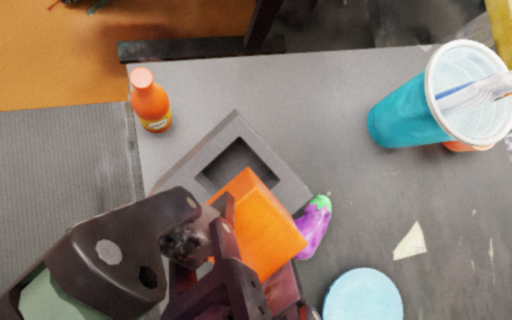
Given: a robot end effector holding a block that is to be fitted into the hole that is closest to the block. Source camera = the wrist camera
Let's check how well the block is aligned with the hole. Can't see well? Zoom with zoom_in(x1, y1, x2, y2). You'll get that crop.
zoom_in(130, 100, 350, 320)
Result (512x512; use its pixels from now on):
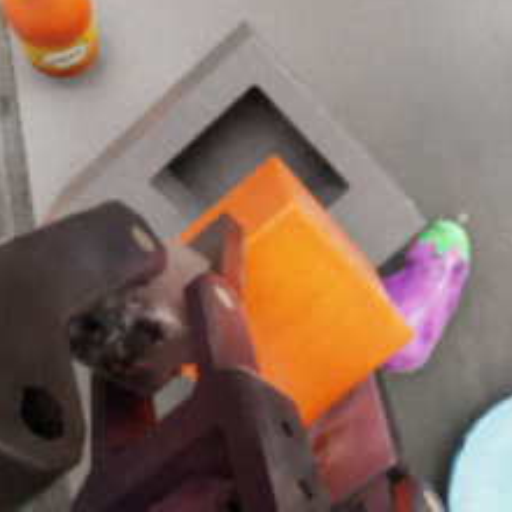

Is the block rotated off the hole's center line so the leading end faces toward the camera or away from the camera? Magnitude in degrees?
away, 3°

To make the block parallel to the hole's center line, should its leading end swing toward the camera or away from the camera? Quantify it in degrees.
toward, 3°

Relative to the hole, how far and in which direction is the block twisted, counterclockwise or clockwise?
It's twisted 2° clockwise.

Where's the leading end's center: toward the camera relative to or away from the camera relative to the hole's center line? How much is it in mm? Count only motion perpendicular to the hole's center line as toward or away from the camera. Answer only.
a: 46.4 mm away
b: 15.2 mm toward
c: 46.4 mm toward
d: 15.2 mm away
d

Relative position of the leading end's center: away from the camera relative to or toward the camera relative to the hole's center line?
away

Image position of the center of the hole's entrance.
x=251, y=184

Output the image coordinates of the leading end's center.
x=266, y=260

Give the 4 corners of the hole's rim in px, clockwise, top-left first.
x=147, y=181, x=254, y=82, x=352, y=186, x=249, y=277

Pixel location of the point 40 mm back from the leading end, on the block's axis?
x=280, y=325

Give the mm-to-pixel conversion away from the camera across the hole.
2.9

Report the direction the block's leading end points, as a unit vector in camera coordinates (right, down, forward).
[-0.12, -0.22, 0.97]

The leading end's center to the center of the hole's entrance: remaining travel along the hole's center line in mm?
25.6 mm

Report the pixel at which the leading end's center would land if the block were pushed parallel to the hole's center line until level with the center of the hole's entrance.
x=260, y=226
